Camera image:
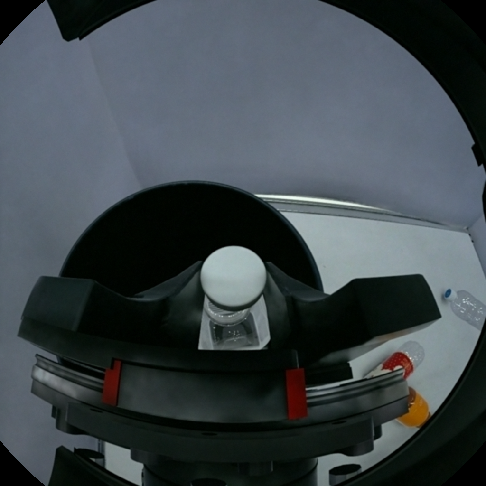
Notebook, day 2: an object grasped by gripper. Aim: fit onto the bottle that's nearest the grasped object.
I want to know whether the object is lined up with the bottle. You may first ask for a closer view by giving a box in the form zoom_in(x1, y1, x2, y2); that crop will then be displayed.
zoom_in(180, 230, 290, 340)
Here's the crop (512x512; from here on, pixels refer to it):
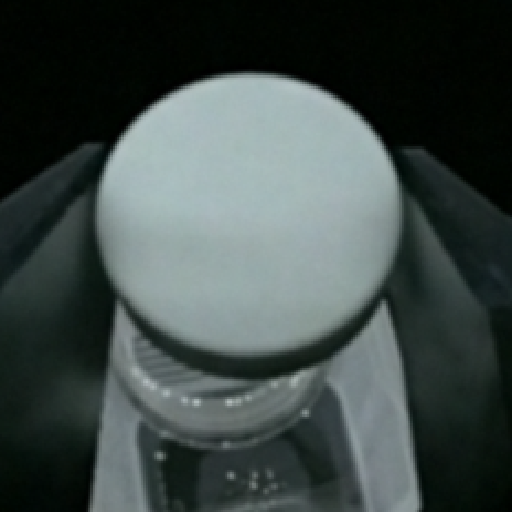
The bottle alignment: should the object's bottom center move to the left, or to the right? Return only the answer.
left
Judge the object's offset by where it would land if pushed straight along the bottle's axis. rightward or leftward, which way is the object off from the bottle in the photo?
rightward
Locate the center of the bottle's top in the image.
(212, 302)
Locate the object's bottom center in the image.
(250, 240)
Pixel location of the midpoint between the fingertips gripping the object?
(250, 135)
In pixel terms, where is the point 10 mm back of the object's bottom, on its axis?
(248, 211)
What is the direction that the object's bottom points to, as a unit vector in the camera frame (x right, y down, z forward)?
[-0.01, 0.53, 0.85]
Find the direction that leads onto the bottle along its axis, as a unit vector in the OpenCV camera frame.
[-0.01, 0.53, 0.85]
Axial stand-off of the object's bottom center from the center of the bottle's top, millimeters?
27 mm
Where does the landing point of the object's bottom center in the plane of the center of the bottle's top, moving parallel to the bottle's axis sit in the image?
(255, 302)
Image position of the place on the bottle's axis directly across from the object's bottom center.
(200, 241)
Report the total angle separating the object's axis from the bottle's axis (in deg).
0 degrees
